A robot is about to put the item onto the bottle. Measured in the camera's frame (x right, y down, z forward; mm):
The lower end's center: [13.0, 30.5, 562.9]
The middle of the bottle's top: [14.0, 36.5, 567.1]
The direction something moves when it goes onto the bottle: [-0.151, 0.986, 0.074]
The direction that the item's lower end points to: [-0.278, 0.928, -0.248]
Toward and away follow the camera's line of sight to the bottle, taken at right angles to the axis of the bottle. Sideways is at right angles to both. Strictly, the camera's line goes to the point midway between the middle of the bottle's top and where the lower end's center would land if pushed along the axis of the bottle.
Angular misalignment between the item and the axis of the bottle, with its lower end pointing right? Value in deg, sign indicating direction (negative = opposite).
-7

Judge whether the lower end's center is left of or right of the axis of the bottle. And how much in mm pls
Left, 1.7 mm

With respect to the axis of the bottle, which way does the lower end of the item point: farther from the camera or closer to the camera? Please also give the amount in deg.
Closer, 19°

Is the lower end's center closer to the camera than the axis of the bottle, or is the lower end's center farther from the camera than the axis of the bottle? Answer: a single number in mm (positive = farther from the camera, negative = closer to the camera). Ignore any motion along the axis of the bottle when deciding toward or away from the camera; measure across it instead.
-3.9
